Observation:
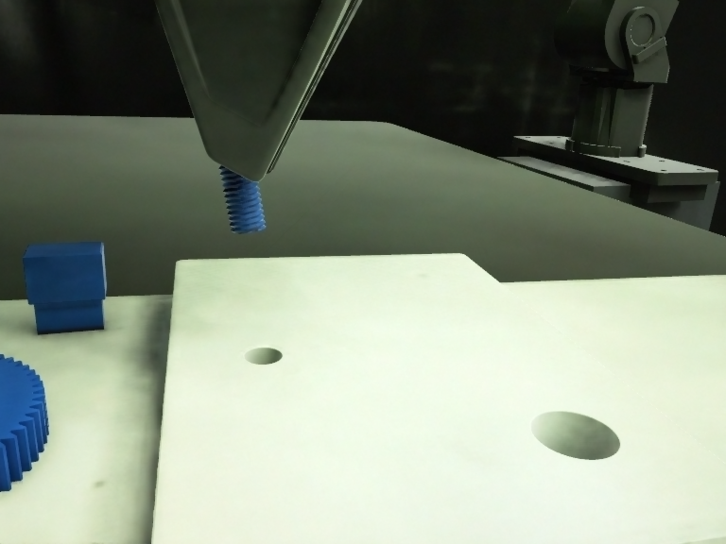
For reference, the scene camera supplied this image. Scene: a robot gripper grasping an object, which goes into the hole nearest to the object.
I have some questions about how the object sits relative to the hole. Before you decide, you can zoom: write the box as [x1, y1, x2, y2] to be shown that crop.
[80, 140, 400, 460]
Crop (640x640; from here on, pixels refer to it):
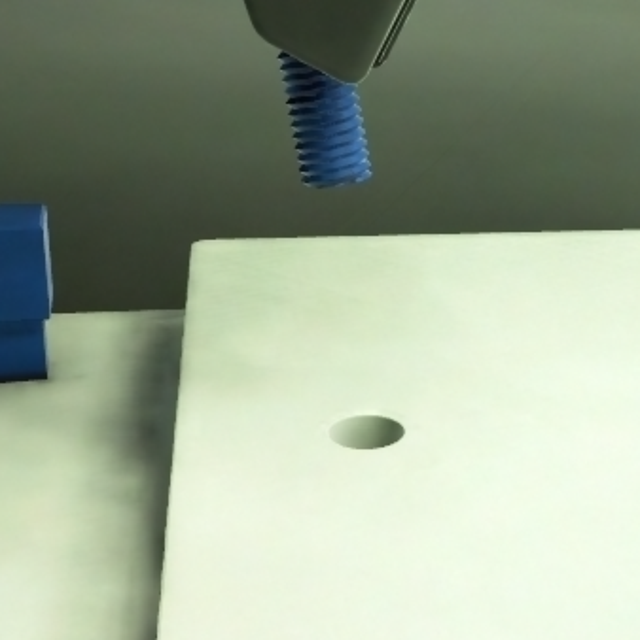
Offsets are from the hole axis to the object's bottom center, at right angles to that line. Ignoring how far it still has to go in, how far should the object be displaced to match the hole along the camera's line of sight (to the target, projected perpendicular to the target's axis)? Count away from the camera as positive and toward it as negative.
-2 mm
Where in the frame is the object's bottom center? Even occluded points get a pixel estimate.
(337, 179)
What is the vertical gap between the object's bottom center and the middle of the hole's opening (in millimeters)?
31 mm
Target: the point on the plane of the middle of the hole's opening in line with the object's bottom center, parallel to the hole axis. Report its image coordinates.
(338, 425)
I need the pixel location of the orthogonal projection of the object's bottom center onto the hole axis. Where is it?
(367, 183)
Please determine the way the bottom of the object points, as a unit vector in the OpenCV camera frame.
[0.13, 0.95, 0.29]
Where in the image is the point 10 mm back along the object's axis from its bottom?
(321, 93)
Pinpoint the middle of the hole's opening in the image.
(366, 430)
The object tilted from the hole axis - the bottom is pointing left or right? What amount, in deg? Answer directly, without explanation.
Right, 10 degrees
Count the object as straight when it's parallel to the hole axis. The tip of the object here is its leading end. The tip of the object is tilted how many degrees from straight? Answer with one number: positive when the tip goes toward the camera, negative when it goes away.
+4°
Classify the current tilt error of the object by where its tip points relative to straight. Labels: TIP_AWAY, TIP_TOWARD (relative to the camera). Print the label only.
TIP_TOWARD
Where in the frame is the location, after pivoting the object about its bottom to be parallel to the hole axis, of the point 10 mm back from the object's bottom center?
(336, 93)
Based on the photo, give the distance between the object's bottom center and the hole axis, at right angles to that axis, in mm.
4 mm
